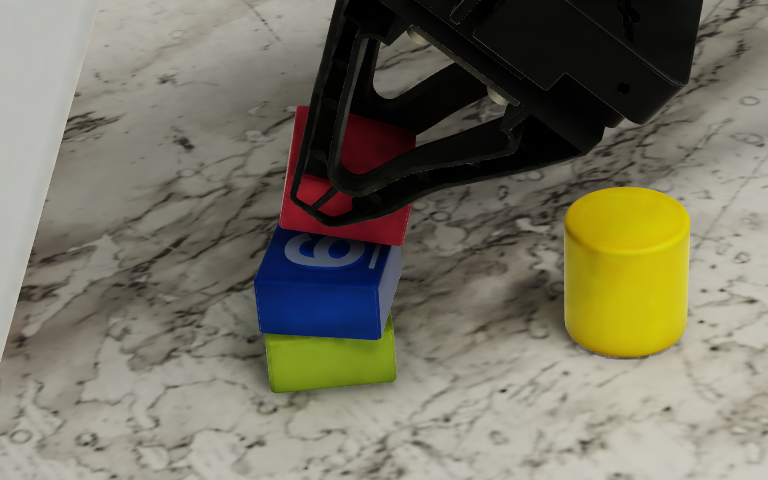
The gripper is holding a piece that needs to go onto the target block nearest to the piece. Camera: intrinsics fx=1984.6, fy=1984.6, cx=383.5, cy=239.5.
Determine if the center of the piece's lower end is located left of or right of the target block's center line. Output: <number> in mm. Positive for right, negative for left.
4.9
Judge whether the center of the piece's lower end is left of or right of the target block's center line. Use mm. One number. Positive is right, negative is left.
4.9
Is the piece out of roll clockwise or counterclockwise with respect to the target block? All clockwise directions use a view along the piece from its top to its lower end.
counterclockwise
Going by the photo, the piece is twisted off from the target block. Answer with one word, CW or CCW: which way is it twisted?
CCW
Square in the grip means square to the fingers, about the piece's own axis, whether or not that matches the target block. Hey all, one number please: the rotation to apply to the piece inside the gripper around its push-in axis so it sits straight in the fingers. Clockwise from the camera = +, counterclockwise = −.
10.0°
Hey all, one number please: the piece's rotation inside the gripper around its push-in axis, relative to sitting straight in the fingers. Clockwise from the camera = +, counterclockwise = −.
-10.0°
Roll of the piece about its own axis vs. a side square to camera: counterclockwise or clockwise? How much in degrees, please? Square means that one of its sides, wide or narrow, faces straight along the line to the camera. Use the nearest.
counterclockwise, 3.1 degrees
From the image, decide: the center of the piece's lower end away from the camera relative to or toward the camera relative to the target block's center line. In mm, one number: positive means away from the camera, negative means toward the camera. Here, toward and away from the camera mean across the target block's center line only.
12.7
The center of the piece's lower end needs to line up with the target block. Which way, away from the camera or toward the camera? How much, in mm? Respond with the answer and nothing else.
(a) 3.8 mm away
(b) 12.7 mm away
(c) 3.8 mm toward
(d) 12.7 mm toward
d
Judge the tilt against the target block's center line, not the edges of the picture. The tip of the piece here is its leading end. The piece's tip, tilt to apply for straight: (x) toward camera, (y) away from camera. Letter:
x
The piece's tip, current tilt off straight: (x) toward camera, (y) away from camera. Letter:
y
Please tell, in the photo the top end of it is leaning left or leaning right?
right
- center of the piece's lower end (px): (344, 200)
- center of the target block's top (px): (327, 248)
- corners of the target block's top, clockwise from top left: (280, 211), (400, 217), (377, 287), (251, 280)
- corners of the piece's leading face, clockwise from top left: (288, 154), (406, 172), (402, 248), (278, 229)
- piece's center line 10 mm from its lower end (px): (350, 167)
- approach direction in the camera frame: [0.05, 0.84, 0.54]
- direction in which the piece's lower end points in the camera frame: [-0.16, 0.78, 0.61]
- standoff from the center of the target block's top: 5.1 mm
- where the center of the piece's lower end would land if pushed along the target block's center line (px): (345, 218)
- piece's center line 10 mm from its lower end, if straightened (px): (341, 164)
